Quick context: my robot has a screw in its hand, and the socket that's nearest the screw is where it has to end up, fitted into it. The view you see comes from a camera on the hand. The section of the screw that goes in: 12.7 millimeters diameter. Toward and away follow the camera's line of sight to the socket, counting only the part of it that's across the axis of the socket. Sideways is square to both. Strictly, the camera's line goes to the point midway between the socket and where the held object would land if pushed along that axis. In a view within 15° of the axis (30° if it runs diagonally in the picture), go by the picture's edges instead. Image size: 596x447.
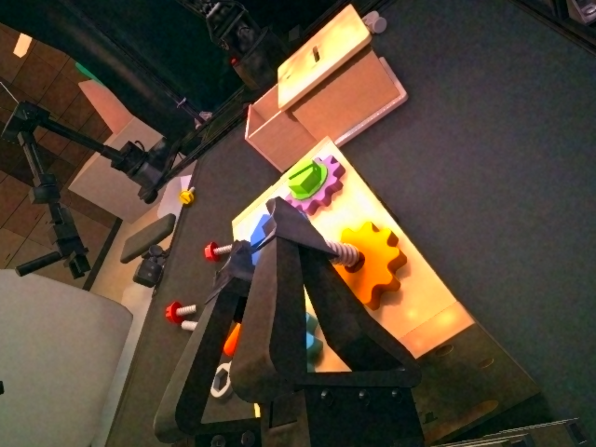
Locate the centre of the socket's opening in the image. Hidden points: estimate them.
[354, 262]

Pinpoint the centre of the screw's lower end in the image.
[352, 255]

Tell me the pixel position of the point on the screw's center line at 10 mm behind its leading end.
[340, 252]

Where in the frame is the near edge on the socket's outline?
[361, 268]

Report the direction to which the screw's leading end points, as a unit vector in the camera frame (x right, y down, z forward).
[0.75, 0.17, 0.64]

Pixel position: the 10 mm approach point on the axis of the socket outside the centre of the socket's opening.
[344, 253]

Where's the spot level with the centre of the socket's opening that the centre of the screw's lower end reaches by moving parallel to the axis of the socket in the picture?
[356, 258]

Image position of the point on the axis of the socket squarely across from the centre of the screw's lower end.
[350, 258]

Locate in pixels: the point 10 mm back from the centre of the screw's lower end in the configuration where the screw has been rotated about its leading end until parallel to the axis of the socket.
[342, 246]

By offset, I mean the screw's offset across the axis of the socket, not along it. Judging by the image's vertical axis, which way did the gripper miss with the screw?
Up

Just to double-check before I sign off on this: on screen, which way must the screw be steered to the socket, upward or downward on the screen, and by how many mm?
Downward, 2.3 mm

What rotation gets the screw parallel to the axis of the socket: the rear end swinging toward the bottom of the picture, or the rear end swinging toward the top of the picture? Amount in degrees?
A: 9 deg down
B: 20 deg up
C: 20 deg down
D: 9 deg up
B
